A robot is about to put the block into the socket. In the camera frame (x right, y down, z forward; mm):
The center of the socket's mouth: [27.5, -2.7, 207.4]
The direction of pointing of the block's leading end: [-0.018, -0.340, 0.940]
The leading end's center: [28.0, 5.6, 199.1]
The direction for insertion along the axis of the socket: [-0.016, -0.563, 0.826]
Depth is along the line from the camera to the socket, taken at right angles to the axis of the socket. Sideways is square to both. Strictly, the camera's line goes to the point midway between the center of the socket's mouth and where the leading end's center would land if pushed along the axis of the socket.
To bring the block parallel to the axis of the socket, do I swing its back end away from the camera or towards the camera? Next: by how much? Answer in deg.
14° away
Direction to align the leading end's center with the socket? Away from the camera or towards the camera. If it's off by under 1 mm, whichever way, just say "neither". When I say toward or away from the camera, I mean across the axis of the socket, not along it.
Towards
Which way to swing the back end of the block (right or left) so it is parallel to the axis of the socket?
Left
